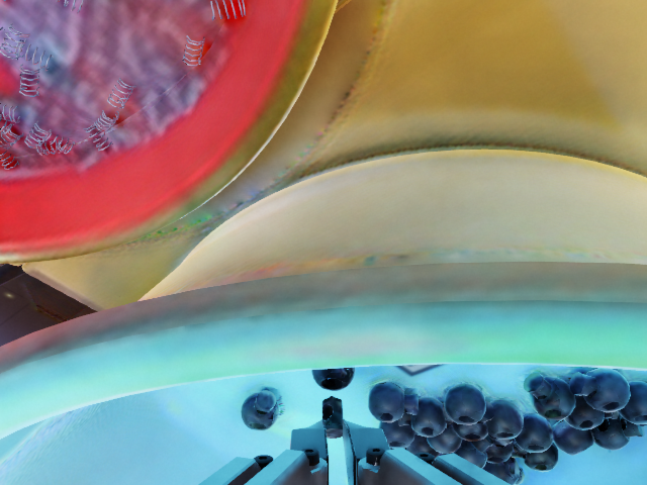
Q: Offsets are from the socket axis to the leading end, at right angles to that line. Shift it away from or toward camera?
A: Toward
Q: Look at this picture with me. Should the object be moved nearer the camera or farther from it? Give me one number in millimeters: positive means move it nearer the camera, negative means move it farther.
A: +5.2 mm
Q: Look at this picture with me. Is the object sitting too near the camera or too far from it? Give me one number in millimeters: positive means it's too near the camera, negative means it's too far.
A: -5.2 mm
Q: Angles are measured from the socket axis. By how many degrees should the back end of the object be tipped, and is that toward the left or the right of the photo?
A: 5°, toward the left.
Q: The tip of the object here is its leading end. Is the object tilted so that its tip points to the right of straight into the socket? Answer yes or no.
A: no
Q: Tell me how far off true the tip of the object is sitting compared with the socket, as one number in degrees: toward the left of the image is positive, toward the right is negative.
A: 5°
